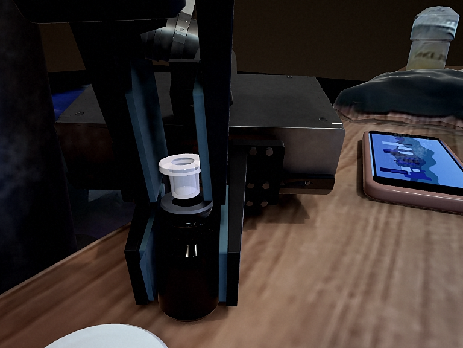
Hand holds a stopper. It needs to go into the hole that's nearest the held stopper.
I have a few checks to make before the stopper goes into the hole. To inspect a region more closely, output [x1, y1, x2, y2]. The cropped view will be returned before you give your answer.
[140, 140, 240, 240]
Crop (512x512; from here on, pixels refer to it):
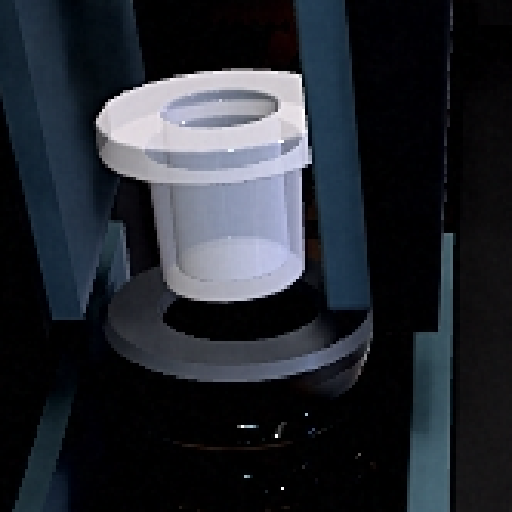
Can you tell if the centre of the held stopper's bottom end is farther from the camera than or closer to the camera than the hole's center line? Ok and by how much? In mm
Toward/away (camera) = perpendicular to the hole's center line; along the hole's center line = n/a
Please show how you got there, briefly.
Leading end at [234, 272], hole at [240, 304]
Gap along the axis ≈ 1.7 mm
Pushed straight in, it lands at [235, 293]
Its miss has a component of 10.9 px farther from the camera
Scale that way ≈ 6.17 px/mm
Offset = 10.9 / 6.17 = 1.8 mm
=> Farther, 1.8 mm
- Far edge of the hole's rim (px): [239, 271]
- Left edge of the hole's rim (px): [161, 307]
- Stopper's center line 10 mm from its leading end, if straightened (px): [231, 140]
